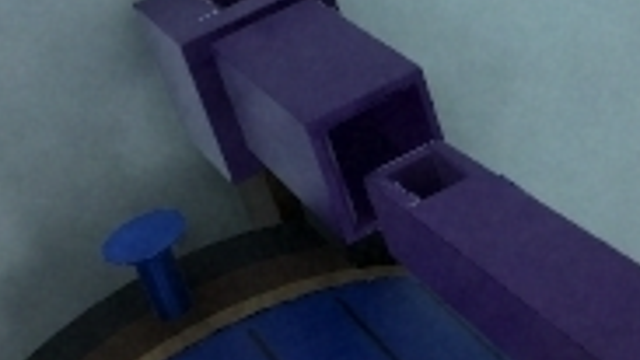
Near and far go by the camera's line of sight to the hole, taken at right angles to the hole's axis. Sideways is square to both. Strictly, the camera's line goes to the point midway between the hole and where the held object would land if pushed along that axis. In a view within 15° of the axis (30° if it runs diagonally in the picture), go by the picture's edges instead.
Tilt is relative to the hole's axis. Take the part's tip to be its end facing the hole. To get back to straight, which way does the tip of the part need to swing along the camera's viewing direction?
Toward the camera
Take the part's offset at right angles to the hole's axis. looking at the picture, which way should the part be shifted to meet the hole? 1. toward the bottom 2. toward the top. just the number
2
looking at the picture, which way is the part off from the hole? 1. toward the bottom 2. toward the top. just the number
1
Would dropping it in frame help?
No
